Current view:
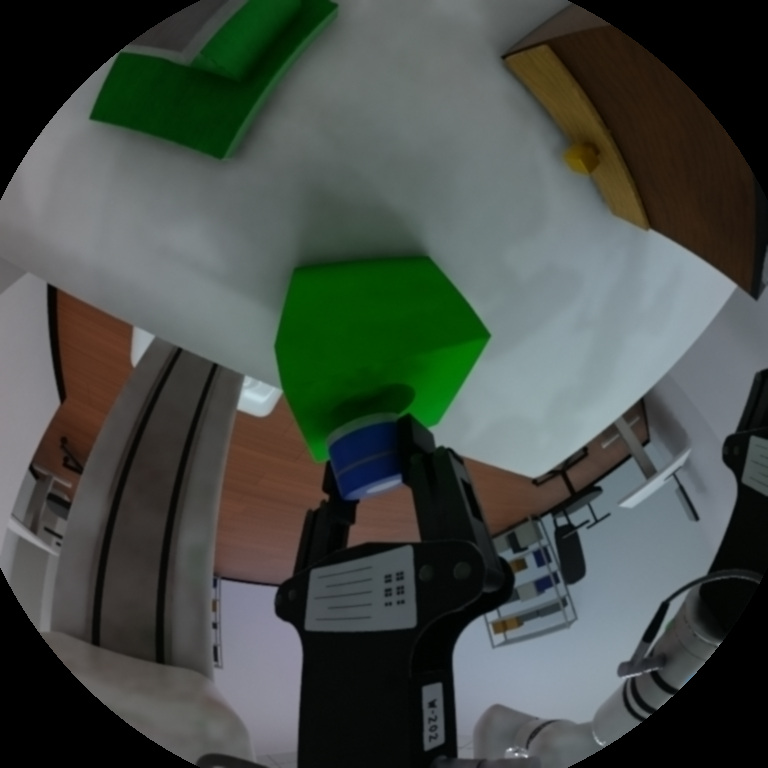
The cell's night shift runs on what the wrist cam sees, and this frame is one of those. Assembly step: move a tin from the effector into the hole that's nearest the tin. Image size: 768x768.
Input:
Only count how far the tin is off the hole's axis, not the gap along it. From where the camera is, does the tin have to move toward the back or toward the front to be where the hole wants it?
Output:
front
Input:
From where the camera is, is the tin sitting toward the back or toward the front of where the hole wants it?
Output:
back
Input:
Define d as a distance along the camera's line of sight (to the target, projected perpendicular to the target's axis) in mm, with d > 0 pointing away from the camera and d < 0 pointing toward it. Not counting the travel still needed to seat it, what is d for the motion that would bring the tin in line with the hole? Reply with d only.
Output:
-3.8
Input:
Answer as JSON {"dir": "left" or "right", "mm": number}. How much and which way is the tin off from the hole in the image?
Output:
{"dir": "left", "mm": 6.8}
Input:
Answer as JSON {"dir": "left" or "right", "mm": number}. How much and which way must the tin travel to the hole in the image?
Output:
{"dir": "right", "mm": 6.8}
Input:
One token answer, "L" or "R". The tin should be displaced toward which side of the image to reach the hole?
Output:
R
